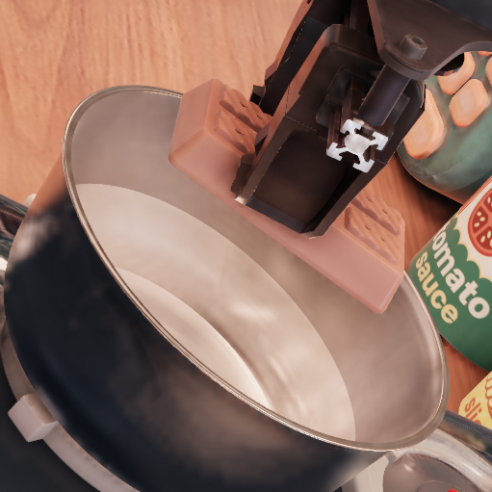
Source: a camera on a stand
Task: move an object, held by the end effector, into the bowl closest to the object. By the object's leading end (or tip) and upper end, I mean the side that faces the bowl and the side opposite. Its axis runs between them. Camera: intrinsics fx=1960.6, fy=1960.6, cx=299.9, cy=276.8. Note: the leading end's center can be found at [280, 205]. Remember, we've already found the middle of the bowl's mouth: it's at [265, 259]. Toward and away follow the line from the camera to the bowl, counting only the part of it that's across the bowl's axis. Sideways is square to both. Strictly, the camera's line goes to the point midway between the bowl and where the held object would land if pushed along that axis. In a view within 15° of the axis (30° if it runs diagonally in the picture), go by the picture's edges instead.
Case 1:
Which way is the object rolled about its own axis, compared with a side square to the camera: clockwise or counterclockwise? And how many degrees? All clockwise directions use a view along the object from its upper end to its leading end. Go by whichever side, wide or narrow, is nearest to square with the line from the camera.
counterclockwise, 18 degrees
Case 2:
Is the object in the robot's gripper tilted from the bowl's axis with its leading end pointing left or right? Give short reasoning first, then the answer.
Leading end at [280, 205]
10 mm back along its center line: [306, 179]
If it were straight, that would be at [304, 178]
The difference has a component of 1.7 px right
At about 4.03 px/mm, that's 1.7 / 4.03 = 0.4 mm
Its upper end leans asin(0.4 / 10) = 2° that way, so its leading end points left
Answer: left
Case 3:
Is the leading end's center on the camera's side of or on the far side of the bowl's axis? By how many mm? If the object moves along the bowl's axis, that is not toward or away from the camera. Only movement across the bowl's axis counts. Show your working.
Leading end at [280, 205], bowl at [265, 259]
Gap along the axis ≈ 5.5 mm
Pushed straight in, it lands at [267, 219]
Its miss has a component of 31.0 px away from the camera
Scale that way ≈ 1.84 px/mm
Offset = 31.0 / 1.84 = 16.8 mm
Answer: far side, 16.8 mm
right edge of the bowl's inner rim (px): [437, 413]
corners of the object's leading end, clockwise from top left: [181, 93], [384, 244], [381, 318], [165, 161]
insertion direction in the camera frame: [-0.60, 0.65, 0.46]
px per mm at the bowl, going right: 4.1
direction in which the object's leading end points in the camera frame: [-0.64, 0.63, 0.45]
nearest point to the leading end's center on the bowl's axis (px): [278, 244]
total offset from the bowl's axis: 18.0 mm
